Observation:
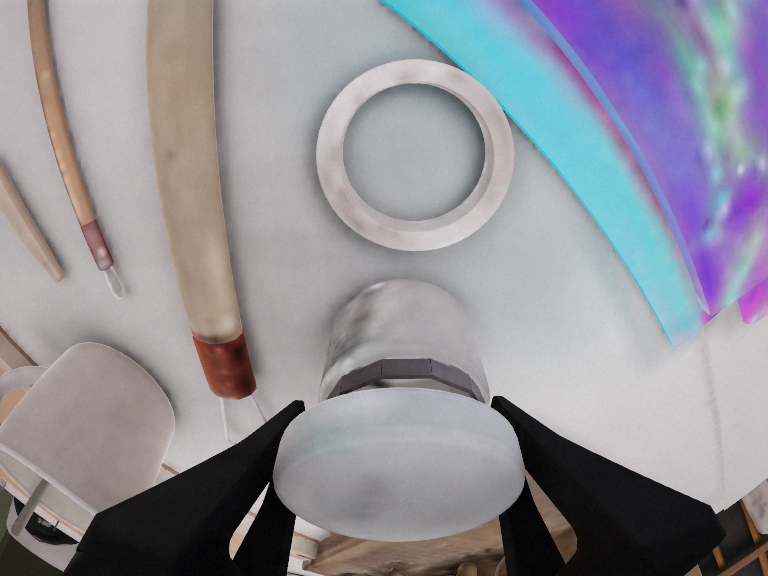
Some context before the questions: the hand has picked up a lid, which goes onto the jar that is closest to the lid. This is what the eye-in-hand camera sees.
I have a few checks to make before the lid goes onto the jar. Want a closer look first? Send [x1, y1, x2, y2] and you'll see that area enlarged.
[170, 200, 530, 560]
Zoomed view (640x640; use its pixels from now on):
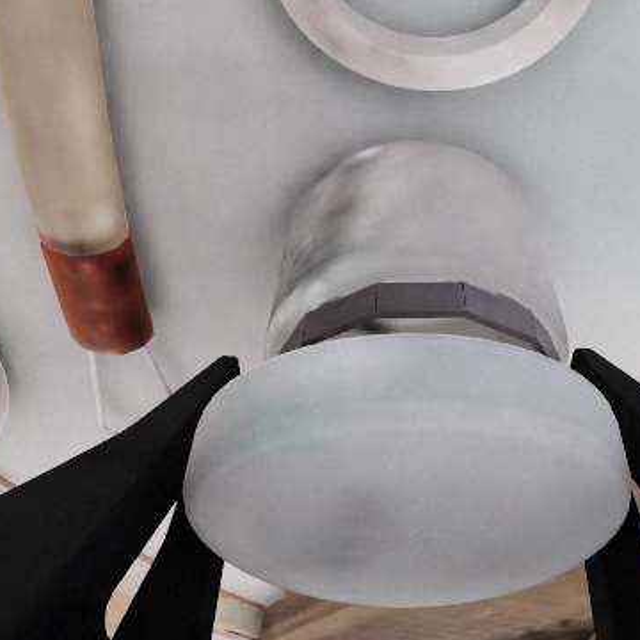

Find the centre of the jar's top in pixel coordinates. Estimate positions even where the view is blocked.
(417, 413)

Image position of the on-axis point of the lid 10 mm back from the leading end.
(407, 535)

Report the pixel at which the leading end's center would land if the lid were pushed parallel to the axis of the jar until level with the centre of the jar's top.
(405, 360)

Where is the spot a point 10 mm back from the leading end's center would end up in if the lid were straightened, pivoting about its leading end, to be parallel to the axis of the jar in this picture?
(408, 534)

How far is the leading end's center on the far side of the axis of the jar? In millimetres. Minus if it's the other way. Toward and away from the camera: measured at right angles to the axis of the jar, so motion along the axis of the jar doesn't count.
-15.1

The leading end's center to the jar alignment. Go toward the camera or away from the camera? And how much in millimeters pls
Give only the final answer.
15.1 mm away

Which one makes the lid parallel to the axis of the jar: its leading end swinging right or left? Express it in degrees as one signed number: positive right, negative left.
0

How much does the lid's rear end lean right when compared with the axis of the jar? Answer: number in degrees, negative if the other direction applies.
0
